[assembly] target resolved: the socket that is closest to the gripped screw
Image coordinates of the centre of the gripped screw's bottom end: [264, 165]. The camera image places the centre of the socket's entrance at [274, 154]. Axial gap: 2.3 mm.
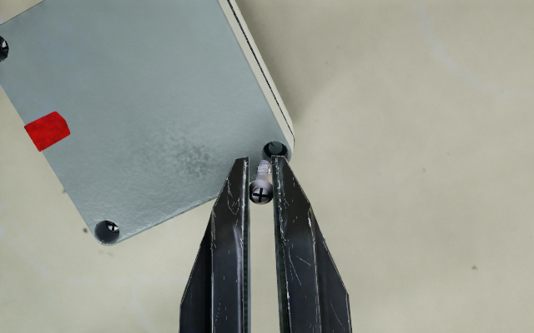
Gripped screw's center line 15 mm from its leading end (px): [262, 183]
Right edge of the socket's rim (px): [287, 154]
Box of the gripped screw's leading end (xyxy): [257, 159, 270, 171]
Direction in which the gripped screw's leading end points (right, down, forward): [0.04, -0.34, 0.94]
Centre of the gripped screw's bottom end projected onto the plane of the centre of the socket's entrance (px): [264, 163]
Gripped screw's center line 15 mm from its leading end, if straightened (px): [261, 179]
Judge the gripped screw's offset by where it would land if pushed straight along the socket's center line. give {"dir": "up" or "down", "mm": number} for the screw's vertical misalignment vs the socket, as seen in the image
{"dir": "down", "mm": 3}
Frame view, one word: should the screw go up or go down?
up
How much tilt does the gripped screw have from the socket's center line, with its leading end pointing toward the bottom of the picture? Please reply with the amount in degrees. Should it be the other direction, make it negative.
-5
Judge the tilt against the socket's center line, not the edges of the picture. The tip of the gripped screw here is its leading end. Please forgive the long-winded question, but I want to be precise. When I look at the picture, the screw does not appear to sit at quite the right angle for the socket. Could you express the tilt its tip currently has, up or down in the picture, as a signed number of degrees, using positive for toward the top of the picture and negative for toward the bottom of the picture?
+5°
